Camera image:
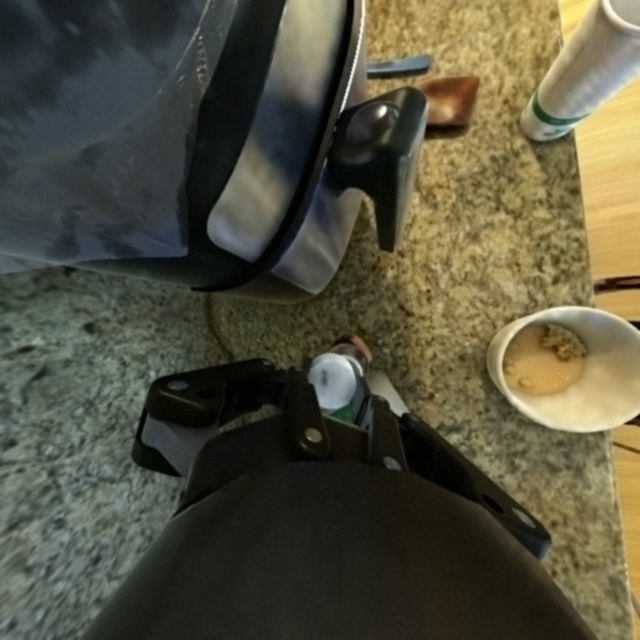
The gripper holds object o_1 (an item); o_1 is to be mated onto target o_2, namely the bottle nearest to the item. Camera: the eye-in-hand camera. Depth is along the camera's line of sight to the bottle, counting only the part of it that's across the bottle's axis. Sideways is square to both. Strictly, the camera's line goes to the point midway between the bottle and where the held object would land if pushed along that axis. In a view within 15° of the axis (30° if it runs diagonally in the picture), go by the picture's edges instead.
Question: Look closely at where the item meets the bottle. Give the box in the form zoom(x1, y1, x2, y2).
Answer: zoom(290, 320, 390, 420)
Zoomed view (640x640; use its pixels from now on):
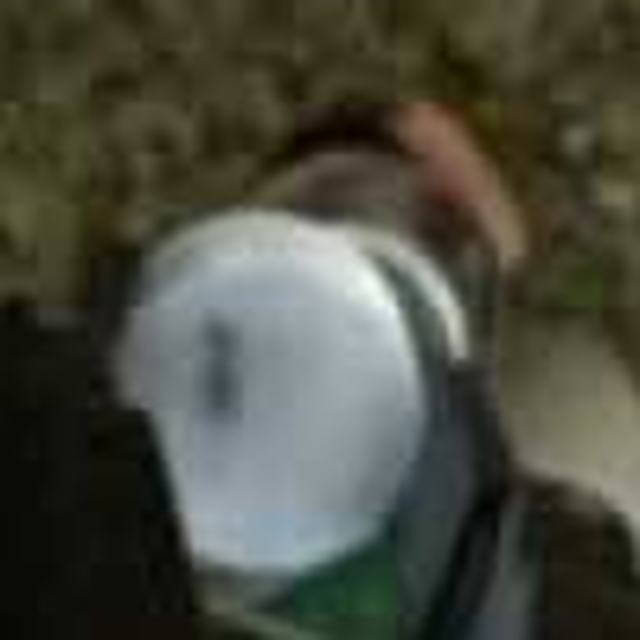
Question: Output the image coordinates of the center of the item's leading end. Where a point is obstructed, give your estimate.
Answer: (255, 360)
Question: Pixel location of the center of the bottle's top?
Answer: (332, 370)
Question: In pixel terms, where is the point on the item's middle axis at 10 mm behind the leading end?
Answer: (258, 388)
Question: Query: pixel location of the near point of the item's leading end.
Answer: (323, 226)
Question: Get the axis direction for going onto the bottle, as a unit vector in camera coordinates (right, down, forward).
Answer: [0.24, -0.01, 0.97]
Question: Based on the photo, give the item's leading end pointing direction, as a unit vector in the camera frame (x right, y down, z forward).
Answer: [0.02, -0.06, 1.00]
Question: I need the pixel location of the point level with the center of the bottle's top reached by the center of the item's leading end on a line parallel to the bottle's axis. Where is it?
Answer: (268, 340)
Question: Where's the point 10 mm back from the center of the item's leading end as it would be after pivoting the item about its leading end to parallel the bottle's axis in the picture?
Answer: (240, 383)
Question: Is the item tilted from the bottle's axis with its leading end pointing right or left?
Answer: left
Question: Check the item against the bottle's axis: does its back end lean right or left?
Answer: right
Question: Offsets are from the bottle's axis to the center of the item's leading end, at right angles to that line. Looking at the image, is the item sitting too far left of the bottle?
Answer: Yes
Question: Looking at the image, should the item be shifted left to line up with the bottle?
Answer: No
